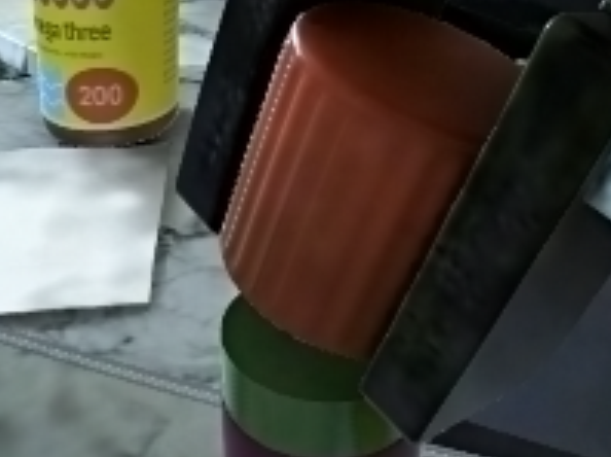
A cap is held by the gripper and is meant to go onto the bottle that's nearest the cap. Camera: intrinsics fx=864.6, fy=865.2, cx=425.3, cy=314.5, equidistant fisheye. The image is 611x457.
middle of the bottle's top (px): [327, 327]
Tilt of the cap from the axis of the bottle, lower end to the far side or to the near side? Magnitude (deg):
3° to the far side
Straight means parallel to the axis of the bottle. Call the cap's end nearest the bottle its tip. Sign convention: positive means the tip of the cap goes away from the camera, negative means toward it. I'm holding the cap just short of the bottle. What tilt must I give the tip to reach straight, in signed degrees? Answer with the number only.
-3
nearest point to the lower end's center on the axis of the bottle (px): [330, 272]
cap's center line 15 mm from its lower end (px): [405, 134]
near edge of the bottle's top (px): [322, 402]
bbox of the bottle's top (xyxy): [220, 265, 434, 401]
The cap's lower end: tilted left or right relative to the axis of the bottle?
left
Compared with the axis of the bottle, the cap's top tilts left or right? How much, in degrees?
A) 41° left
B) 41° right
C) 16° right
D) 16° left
C
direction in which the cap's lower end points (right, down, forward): [-0.38, 0.71, 0.59]
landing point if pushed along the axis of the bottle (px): [341, 322]
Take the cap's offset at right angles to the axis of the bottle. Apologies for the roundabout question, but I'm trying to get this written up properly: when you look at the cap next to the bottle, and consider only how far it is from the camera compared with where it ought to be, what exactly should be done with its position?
Move it closer to the camera
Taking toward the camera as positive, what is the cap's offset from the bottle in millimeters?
-1 mm
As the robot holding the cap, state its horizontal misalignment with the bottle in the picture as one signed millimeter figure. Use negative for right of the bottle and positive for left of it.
-1 mm
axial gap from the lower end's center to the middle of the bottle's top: 6 mm
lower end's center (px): [345, 268]
